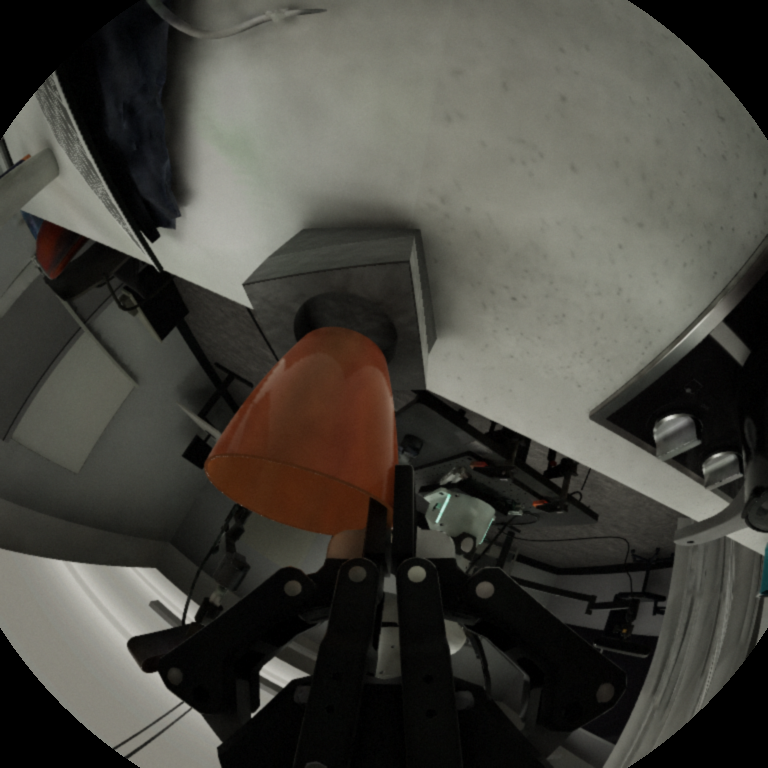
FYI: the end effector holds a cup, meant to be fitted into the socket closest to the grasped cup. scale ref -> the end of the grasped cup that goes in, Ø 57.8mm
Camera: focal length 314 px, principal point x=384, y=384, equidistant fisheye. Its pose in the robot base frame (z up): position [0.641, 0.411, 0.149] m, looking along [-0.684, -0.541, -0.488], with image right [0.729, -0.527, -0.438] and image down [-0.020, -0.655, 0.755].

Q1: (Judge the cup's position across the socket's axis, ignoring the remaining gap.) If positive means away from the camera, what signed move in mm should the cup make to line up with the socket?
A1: -4.7 mm
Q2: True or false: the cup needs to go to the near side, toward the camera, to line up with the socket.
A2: True
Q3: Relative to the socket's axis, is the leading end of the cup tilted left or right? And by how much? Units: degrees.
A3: 0 deg
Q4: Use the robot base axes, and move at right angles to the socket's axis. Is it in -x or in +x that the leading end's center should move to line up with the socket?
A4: +x
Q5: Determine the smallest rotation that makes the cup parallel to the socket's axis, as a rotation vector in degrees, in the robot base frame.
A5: [0, 0, 0]
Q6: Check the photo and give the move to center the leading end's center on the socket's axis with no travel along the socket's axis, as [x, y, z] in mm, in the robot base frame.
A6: [1.8, 5.3, -0.4]
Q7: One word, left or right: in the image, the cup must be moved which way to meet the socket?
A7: left
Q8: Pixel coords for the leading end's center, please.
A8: x=341, y=362
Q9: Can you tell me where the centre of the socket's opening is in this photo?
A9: x=344, y=338
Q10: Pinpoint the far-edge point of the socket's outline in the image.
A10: x=332, y=371
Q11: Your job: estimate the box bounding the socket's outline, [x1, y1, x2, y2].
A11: [293, 291, 397, 375]
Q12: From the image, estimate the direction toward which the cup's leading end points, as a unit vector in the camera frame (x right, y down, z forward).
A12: [0.14, -0.73, 0.67]
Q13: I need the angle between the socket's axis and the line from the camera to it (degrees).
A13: 42
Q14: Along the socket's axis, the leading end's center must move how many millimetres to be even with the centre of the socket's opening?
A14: 13.9 mm
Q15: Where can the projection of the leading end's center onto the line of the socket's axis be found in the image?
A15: x=337, y=354
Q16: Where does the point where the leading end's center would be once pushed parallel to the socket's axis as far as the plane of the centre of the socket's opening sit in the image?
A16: x=347, y=345
